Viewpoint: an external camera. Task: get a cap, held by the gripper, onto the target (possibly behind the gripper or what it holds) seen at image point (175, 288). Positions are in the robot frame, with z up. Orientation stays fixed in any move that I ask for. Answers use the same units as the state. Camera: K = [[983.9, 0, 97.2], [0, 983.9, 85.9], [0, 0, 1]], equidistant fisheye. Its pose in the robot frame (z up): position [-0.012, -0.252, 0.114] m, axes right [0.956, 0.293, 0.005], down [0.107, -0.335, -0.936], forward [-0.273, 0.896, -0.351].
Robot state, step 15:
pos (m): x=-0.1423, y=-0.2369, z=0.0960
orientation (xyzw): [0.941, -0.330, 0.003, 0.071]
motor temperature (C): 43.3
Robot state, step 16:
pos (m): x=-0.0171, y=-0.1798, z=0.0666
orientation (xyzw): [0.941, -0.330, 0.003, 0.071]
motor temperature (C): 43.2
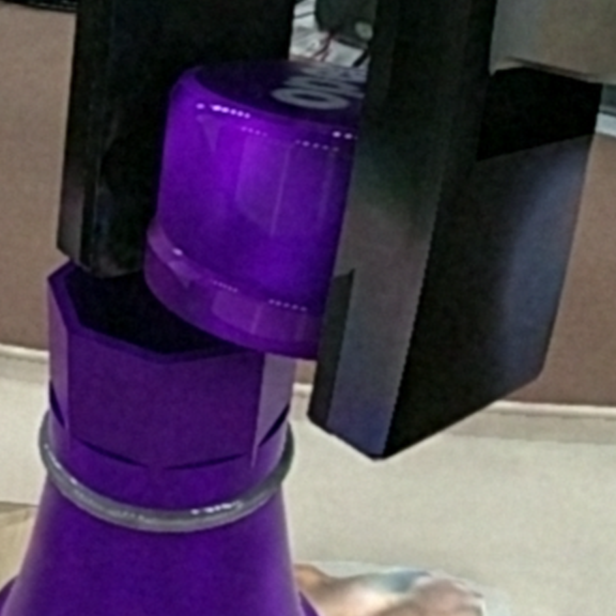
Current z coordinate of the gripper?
0.0666 m
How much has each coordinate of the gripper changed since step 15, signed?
x=0.1252, y=0.0571, z=-0.0294
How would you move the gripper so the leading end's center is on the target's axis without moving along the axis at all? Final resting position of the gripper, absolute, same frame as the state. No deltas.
x=-0.0294, y=-0.1778, z=0.0666
